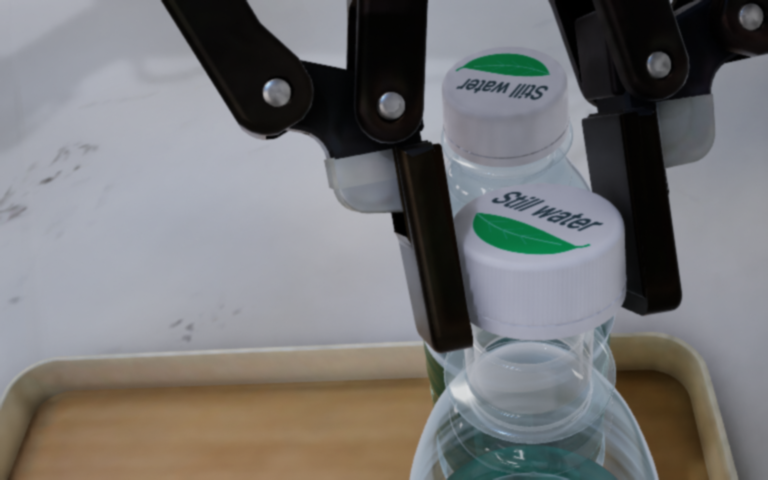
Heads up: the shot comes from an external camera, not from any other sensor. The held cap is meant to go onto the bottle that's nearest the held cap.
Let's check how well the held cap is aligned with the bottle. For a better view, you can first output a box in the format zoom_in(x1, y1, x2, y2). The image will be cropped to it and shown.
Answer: zoom_in(410, 170, 690, 450)
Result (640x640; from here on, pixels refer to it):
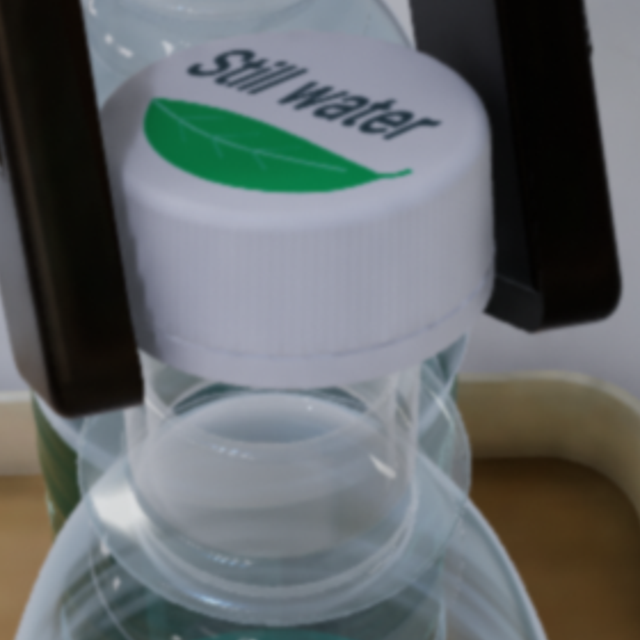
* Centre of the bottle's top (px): (267, 338)
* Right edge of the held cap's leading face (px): (493, 269)
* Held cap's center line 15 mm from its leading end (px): (286, 119)
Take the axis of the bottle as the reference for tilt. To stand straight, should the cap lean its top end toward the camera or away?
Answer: toward
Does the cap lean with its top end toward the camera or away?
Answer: away
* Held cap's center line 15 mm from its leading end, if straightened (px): (290, 146)
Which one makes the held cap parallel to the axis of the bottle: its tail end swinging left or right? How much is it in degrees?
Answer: Right, 1°
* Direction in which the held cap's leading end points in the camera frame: [0.11, 0.86, 0.50]
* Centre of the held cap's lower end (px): (292, 274)
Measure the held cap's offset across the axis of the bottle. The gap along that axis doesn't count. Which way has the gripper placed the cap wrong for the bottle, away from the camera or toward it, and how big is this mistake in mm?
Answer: Away from the camera, 3.2 mm.
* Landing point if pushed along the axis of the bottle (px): (292, 309)
